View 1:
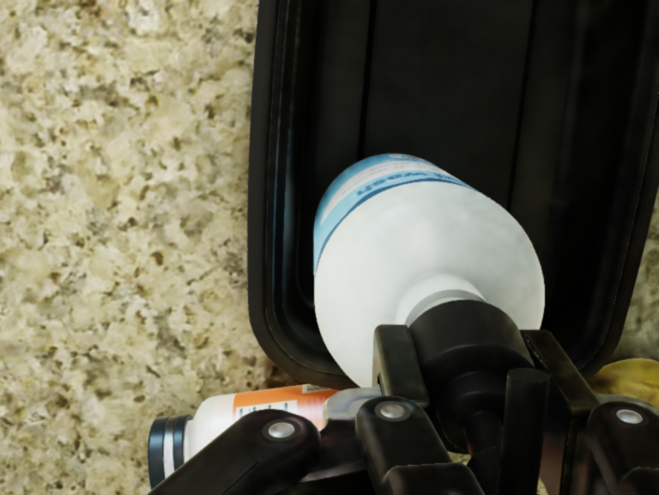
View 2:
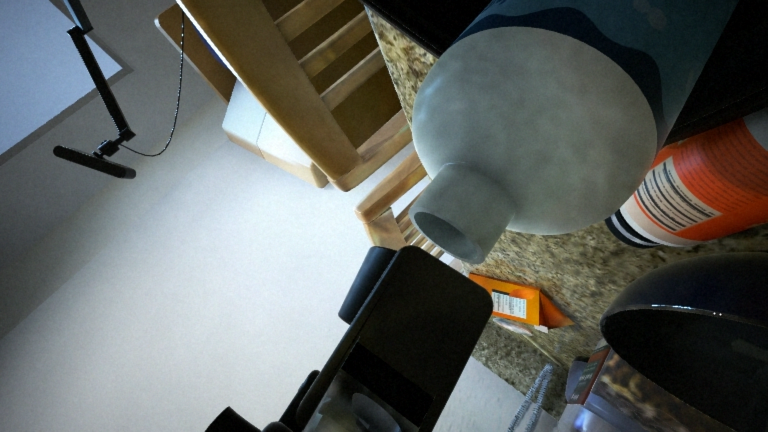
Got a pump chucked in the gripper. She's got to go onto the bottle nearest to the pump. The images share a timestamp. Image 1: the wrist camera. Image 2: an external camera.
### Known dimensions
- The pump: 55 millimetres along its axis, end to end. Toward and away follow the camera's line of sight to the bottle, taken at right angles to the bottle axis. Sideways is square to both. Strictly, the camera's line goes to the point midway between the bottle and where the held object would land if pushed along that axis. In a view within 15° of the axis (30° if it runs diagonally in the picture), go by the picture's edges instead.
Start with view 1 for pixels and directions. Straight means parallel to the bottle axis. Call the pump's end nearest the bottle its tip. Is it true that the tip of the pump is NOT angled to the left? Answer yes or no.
yes
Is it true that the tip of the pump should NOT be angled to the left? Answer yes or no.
no
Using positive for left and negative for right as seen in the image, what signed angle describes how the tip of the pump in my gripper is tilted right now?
-8.3°
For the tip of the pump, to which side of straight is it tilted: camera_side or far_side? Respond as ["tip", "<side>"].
["tip", "camera_side"]
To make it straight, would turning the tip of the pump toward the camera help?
No
